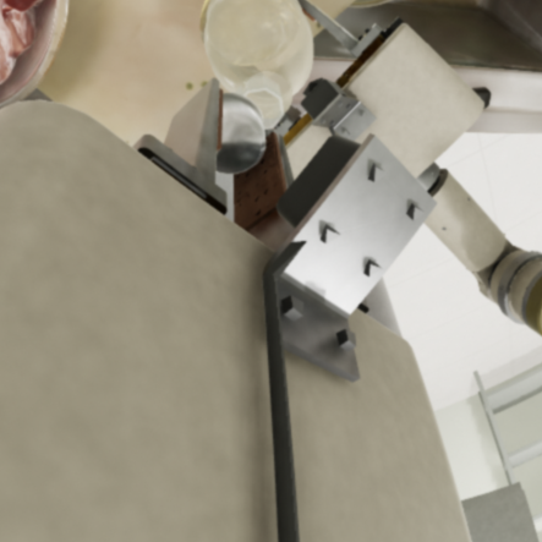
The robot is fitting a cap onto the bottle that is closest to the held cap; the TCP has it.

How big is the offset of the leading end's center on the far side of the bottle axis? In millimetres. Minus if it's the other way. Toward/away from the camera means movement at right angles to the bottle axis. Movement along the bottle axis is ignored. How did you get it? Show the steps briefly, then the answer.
Leading end at [229, 123], bottle at [260, 110]
Gap along the axis ≈ 22.0 mm
Pushed straight on, it lands at [229, 101]
Its miss has a component of 11.0 px closer to the camera
Scale that way ≈ 1.82 px/mm
Offset = 11.0 / 1.82 = 6.0 mm
So: -6.0

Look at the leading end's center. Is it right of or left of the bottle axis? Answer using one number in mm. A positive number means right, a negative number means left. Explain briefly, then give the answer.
Leading end at [229, 123], bottle at [260, 110]
Gap along the axis ≈ 22.0 mm
Pushed straight on, it lands at [229, 101]
Its miss has a component of 29.9 px left
Scale that way ≈ 2.04 px/mm
Offset = 29.9 / 2.04 = 14.7 mm
So: -14.7

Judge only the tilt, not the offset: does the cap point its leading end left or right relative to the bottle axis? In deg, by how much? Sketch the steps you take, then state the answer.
Leading end at [229, 123]
20 mm back along its center line: [229, 146]
If it were straight, that would be at [230, 147]
The difference has a component of 0.7 px left
At about 2.46 px/mm, that's 0.7 / 2.46 = 0.3 mm
Its back end leans asin(0.3 / 20) = 1° that way, so its leading end points right
So: Right, 1°

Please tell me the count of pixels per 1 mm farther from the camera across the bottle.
1.8

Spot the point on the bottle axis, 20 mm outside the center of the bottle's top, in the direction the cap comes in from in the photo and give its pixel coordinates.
[263, 130]

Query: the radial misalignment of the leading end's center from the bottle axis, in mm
15.9 mm
